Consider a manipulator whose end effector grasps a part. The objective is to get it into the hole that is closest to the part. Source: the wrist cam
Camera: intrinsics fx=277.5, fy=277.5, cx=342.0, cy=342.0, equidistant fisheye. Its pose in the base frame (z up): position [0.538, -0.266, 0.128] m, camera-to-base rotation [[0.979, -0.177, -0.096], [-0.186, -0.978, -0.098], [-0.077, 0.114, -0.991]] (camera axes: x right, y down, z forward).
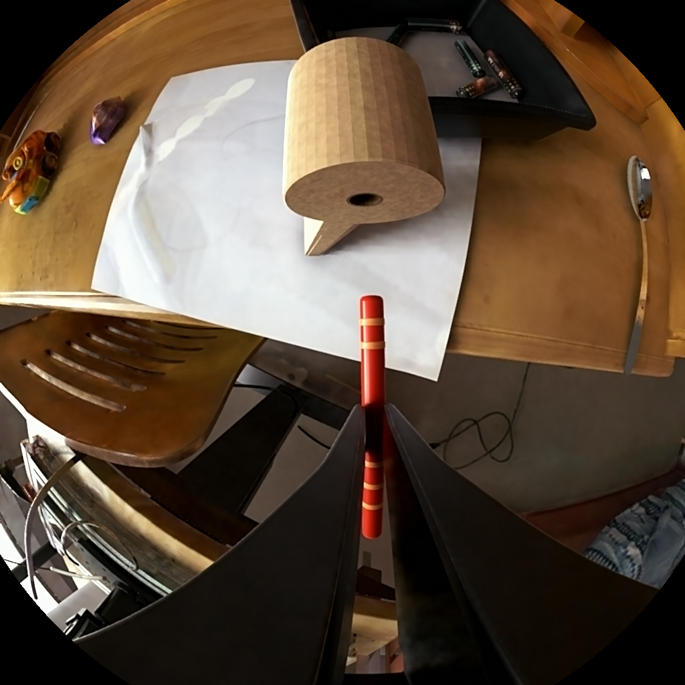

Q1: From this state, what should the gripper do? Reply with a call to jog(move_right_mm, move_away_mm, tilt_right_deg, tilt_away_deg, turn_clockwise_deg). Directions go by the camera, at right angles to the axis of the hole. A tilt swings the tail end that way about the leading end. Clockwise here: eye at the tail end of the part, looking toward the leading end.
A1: jog(-0.6, -6.5, 0, 4, 0)
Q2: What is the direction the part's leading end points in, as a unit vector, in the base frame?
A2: [0.15, 0.99, -0.08]
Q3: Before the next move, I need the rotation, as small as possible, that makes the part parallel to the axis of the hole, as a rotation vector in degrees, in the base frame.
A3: [4, -1, 0]
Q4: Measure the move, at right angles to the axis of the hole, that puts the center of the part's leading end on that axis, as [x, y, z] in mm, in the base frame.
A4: [-0.7, 0.1, 6.5]
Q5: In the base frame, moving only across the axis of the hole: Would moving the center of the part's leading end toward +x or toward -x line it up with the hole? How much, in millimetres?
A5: -x, 0.7 mm
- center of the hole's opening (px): (364,200)
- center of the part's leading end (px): (371,296)
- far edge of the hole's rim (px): (365,205)
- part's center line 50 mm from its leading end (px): (373,454)
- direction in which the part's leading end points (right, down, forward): [-0.03, -1.00, -0.04]
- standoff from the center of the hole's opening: 28.0 mm
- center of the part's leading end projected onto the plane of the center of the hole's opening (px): (367,207)
